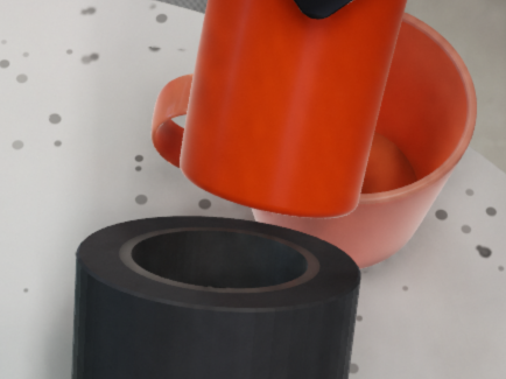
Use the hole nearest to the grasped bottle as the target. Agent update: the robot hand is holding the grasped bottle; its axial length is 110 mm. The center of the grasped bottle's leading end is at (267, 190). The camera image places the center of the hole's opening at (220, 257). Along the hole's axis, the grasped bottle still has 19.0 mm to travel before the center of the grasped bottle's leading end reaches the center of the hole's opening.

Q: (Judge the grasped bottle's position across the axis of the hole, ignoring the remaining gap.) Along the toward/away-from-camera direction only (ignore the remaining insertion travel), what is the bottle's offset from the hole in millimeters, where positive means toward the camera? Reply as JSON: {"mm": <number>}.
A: {"mm": 15}
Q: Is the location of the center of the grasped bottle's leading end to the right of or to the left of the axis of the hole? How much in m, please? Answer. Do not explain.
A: Right, 0.008 m
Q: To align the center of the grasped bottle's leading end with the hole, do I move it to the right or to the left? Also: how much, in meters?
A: Left, 0.008 m
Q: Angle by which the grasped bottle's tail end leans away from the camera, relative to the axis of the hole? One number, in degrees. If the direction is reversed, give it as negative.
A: 1
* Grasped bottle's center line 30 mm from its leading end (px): (304, 30)
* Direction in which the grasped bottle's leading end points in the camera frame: [-0.23, 0.91, 0.33]
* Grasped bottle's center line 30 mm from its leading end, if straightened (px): (282, 26)
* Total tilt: 8 degrees
